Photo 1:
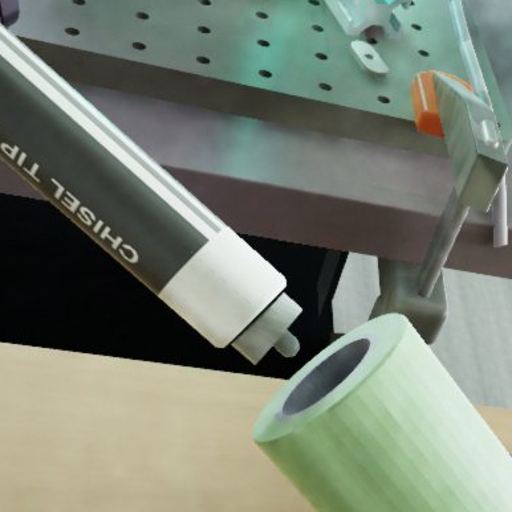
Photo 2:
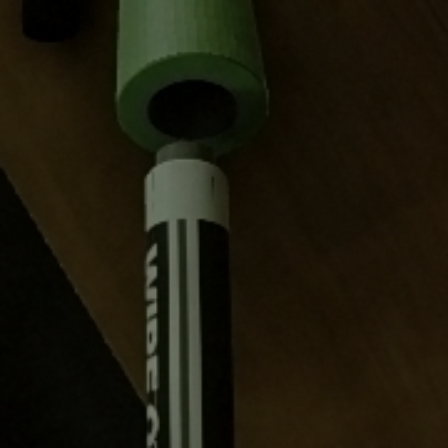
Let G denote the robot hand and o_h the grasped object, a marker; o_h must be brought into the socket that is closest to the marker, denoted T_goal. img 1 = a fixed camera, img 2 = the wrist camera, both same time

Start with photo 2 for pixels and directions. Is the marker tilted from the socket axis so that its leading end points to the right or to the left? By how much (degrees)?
right, 2°
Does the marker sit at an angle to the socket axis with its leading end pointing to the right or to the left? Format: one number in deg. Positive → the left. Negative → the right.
-2
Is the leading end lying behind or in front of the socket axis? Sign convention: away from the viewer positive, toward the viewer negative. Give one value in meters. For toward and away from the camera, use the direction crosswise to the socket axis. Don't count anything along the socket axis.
0.0036
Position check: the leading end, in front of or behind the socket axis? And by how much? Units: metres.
behind, 0.0036 m
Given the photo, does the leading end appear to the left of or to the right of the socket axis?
left
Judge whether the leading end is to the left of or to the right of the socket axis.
left
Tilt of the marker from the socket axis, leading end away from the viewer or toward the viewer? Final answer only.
toward
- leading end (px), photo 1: (296, 353)
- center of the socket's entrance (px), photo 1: (325, 376)
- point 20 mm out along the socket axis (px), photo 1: (252, 287)
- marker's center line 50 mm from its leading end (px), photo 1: (75, 154)
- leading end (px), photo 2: (185, 139)
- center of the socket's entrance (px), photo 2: (192, 110)
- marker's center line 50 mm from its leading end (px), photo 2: (189, 354)
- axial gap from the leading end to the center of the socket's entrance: 0.0056 m
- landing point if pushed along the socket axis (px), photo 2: (184, 122)
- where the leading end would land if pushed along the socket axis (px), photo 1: (316, 377)
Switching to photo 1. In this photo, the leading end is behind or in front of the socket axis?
behind
